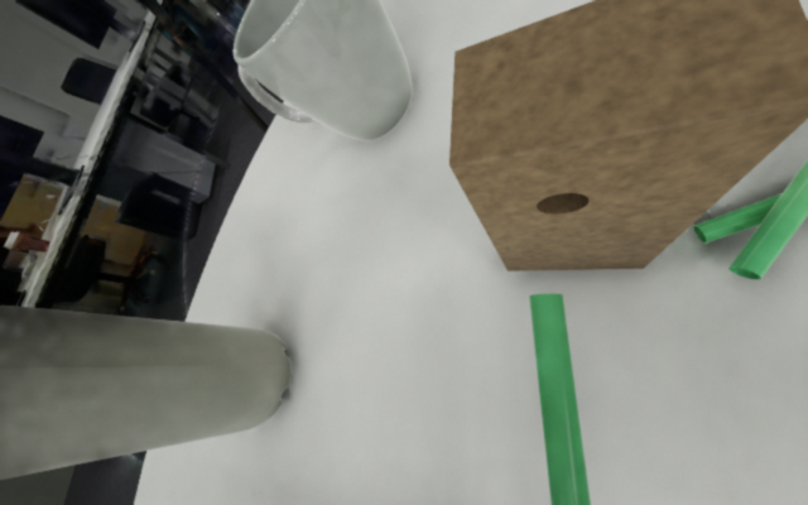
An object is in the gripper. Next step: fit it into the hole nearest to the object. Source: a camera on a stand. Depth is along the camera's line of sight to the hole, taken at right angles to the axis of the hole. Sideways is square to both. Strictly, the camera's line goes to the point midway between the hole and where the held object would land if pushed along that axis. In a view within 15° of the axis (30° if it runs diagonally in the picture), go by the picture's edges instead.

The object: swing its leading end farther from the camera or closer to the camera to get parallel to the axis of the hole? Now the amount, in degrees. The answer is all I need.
4 deg farther

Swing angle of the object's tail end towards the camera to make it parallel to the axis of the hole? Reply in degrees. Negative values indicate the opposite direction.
4

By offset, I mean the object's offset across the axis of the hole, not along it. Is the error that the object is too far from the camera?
Yes

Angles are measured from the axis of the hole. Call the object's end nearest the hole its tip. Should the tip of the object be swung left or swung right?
It should be swung right.

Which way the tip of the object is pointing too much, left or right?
It points too much to the left.
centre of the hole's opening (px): (561, 204)
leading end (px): (545, 295)
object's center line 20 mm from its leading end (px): (556, 386)
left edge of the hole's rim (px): (536, 207)
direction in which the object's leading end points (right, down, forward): [0.00, -0.97, 0.25]

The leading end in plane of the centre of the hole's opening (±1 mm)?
no
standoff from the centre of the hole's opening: 22 mm
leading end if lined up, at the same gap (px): (568, 294)
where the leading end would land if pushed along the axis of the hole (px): (541, 210)
